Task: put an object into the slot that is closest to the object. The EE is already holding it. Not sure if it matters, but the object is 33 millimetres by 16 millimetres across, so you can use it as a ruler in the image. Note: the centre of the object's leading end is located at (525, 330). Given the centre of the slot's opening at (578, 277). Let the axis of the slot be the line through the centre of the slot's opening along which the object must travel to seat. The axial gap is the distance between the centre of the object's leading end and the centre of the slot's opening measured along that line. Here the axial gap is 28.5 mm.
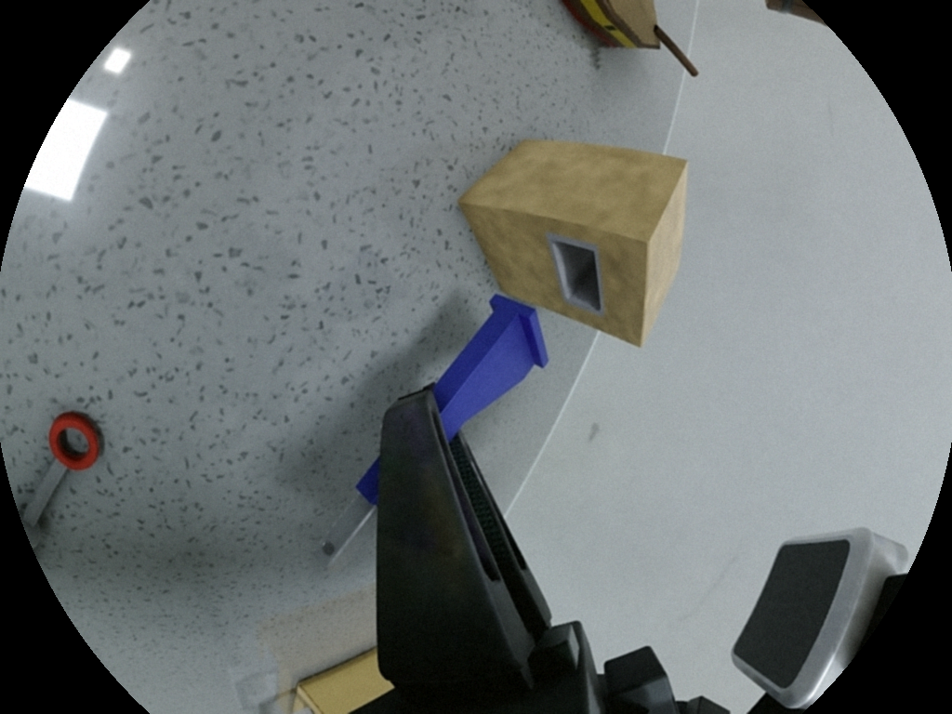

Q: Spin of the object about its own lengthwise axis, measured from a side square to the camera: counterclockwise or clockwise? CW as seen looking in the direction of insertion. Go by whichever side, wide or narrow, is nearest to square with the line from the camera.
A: counterclockwise
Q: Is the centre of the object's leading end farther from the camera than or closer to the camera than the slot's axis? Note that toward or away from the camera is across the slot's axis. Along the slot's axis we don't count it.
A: farther
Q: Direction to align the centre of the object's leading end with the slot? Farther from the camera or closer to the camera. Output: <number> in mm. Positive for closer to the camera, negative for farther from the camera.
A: 3.5
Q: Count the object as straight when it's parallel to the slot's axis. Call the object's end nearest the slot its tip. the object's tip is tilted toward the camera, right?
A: no
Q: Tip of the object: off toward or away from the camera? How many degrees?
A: Away, 3°
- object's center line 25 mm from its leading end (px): (483, 386)
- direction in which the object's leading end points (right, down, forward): [0.60, -0.76, 0.26]
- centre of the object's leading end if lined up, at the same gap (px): (539, 336)
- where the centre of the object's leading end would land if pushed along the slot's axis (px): (564, 274)
